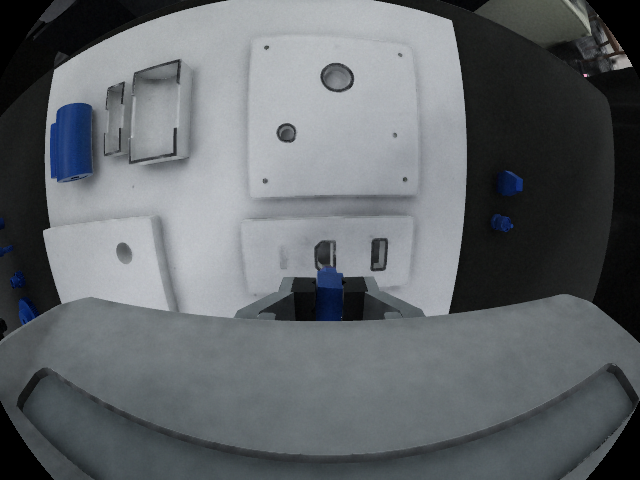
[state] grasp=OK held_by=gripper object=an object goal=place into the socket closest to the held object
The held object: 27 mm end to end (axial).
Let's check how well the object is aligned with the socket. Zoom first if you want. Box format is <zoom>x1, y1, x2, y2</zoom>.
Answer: <zoom>260, 220, 360, 320</zoom>
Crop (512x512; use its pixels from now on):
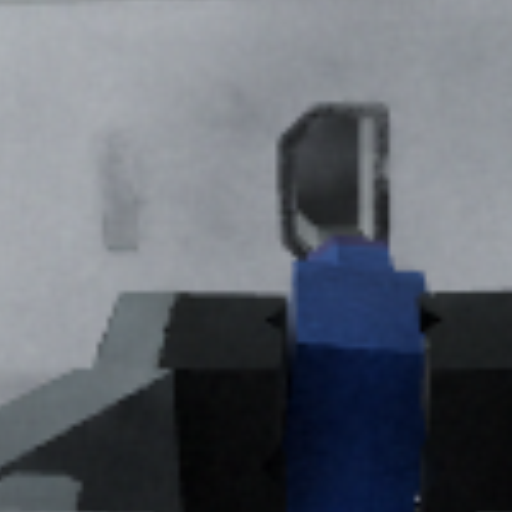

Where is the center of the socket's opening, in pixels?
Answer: (334, 189)

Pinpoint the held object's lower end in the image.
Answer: (336, 313)

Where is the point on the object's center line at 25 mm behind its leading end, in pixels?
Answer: (360, 441)

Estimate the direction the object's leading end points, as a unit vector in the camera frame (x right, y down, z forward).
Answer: [-0.06, -0.29, 0.96]

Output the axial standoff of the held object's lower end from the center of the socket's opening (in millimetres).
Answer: 34 mm

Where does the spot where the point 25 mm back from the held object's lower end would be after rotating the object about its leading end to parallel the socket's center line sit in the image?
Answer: (368, 432)

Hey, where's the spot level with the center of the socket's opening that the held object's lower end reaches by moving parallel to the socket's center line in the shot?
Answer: (307, 206)

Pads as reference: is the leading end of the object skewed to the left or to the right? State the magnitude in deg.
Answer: Left, 5 degrees

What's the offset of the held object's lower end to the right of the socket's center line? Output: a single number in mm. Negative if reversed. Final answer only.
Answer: -4
